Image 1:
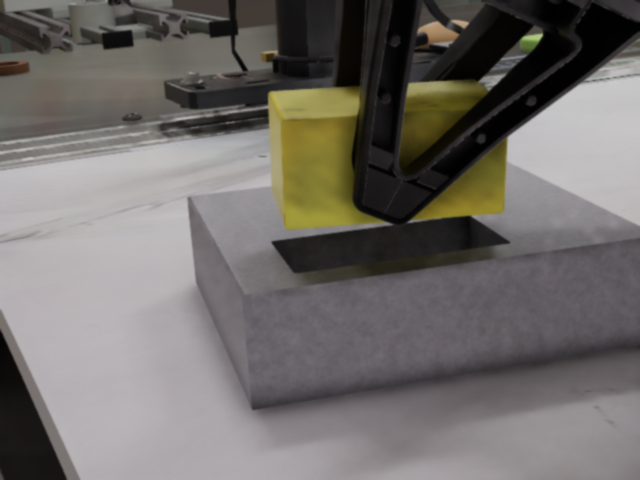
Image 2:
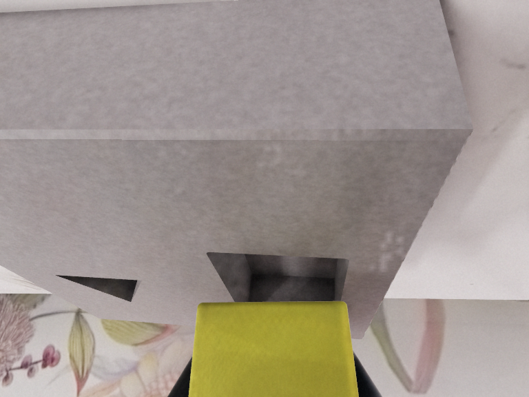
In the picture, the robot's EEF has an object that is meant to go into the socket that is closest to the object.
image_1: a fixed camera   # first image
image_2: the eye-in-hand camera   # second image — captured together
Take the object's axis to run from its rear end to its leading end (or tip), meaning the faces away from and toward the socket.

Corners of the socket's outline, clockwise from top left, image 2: [205, 251], [349, 258], [334, 327], [245, 321]
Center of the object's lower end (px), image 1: [384, 203]
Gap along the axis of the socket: 0.0103 m
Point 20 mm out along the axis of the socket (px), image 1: [384, 169]
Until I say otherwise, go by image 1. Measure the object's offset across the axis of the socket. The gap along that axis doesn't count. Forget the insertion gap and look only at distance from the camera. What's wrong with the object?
Too far from the camera.
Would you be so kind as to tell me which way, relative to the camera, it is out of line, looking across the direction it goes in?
Away from the camera
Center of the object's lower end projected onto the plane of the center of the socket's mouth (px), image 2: [275, 297]
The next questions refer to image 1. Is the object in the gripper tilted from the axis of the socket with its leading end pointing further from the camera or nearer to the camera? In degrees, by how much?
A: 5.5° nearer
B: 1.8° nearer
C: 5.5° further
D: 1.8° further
C
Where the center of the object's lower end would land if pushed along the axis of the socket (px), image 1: [386, 239]
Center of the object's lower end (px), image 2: [272, 336]
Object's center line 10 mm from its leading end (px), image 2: [272, 378]
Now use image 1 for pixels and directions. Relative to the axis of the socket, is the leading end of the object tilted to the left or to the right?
Left
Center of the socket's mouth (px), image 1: [387, 242]
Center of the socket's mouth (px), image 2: [284, 298]
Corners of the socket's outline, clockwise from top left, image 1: [270, 241], [469, 214], [511, 243], [294, 273]
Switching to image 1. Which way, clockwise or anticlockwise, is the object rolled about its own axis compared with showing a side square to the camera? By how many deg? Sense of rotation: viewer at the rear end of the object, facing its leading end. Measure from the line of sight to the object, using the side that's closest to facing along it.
Anticlockwise, 12.3°
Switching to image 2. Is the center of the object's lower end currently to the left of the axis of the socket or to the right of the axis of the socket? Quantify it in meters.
Left, 0.0024 m
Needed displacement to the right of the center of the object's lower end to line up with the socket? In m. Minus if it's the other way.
0.0024
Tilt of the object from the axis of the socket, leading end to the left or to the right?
Left
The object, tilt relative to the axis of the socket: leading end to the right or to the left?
Left
